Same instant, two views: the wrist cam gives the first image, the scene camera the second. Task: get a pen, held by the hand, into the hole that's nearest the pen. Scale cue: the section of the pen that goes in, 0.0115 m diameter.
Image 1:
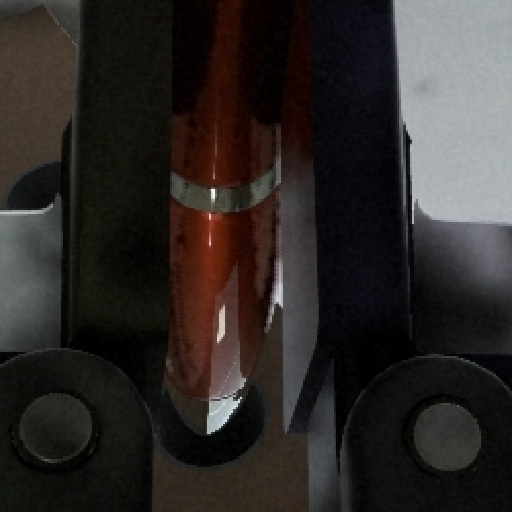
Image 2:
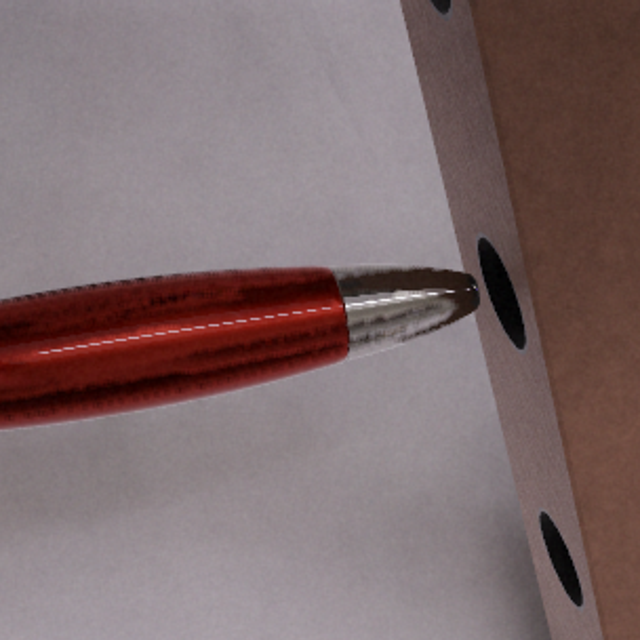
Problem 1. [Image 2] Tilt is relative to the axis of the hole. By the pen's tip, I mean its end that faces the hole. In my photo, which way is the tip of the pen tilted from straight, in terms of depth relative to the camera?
Away from the camera
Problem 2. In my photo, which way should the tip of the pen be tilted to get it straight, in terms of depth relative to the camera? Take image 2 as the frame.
Toward the camera
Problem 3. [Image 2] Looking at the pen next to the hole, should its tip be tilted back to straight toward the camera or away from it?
Its tip should be tilted back toward the camera.
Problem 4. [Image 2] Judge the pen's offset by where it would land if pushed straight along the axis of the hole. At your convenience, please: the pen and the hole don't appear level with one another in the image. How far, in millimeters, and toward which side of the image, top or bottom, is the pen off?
Toward the top, 1.2 mm
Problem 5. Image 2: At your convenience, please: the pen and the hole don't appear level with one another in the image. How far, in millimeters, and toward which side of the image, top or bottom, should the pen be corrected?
Toward the bottom, 1.2 mm
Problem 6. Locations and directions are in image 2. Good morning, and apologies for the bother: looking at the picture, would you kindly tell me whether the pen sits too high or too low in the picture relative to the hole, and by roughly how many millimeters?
Too high, by 1.2 mm
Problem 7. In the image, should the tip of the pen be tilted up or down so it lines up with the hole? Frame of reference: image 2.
up
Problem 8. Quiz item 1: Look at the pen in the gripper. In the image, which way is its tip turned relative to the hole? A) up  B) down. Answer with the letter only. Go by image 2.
B
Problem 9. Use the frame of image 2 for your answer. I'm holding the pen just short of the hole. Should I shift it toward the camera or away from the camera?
I should shift it away from the camera.
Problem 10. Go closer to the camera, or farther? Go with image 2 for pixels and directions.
Farther.
